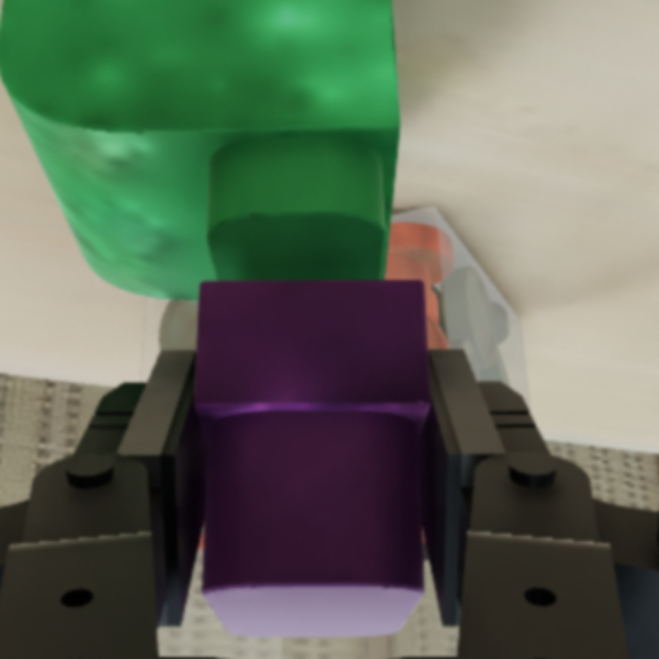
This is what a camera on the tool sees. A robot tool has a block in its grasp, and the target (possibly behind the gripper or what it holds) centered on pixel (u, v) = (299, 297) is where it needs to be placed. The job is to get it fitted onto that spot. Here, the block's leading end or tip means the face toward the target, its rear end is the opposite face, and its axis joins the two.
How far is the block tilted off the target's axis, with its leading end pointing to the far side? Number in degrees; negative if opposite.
-1
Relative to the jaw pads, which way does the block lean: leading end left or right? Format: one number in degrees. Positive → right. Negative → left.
0
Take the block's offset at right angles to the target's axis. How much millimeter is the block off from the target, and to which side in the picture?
2 mm to the right
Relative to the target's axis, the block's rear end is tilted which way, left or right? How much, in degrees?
1 degree left
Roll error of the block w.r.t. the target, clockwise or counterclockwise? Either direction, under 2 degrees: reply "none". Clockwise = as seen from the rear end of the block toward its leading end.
none
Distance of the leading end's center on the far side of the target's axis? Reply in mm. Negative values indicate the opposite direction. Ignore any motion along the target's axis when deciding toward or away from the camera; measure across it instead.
-3
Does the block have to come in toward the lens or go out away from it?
out
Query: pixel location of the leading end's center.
(312,358)
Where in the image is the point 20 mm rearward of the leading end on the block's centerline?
(312,482)
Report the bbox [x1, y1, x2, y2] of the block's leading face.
[198, 278, 425, 415]
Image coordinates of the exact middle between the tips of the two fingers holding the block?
(312,429)
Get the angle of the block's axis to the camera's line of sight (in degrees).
71
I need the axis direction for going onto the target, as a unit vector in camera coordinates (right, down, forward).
[-0.02, -0.88, 0.47]
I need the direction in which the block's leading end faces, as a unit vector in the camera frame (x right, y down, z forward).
[-0.01, -0.89, 0.45]
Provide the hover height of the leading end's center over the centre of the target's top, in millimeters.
12
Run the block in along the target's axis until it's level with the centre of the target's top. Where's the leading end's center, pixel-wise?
(310,289)
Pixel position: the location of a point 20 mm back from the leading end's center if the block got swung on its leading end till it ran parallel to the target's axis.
(314,482)
